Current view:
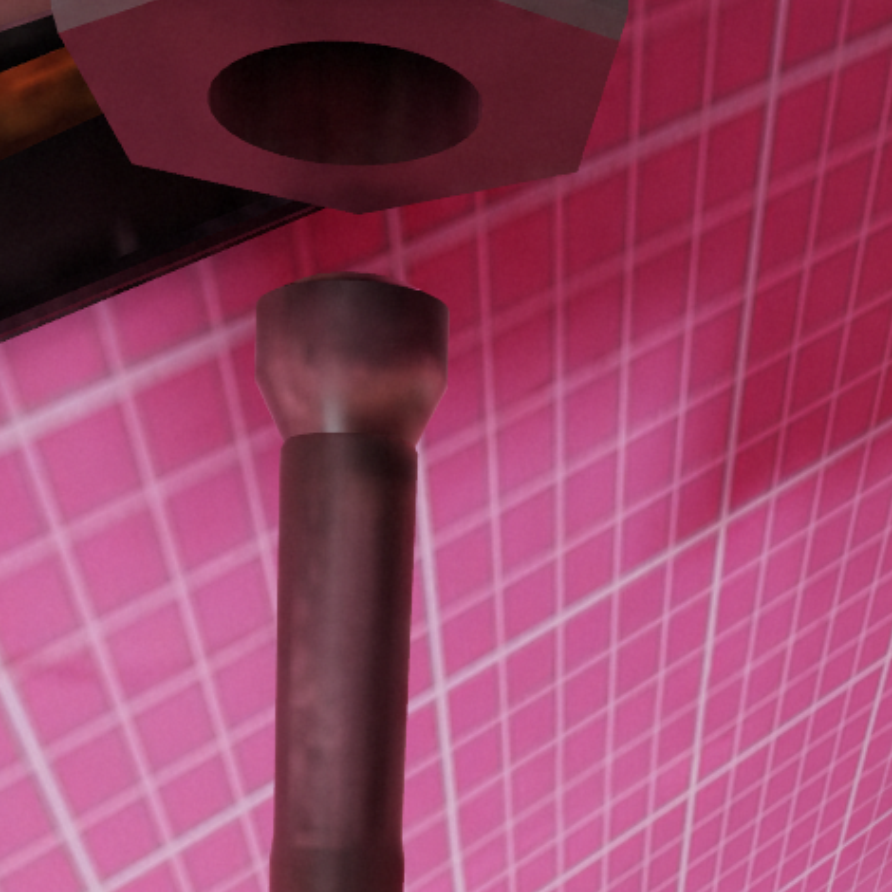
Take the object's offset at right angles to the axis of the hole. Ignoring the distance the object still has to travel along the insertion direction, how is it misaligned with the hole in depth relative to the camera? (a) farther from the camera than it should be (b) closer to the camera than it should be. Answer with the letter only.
a
